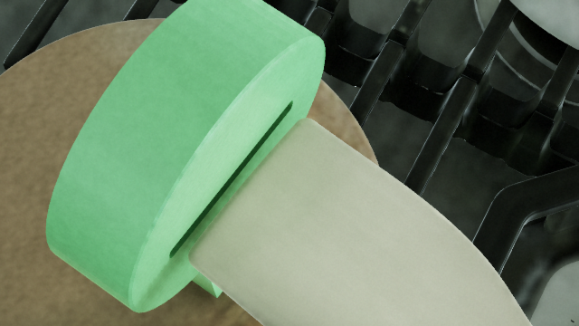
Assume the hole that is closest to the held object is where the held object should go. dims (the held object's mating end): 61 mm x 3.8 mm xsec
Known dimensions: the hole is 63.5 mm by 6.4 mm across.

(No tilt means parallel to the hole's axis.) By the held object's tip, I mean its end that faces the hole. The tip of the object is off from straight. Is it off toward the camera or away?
toward
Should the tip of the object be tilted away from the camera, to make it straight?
Yes
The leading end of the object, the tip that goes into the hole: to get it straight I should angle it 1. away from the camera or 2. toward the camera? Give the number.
1
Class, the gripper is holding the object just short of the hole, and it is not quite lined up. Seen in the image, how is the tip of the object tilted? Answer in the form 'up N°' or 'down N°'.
up 3.4°
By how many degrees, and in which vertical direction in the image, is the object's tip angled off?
3.4° up
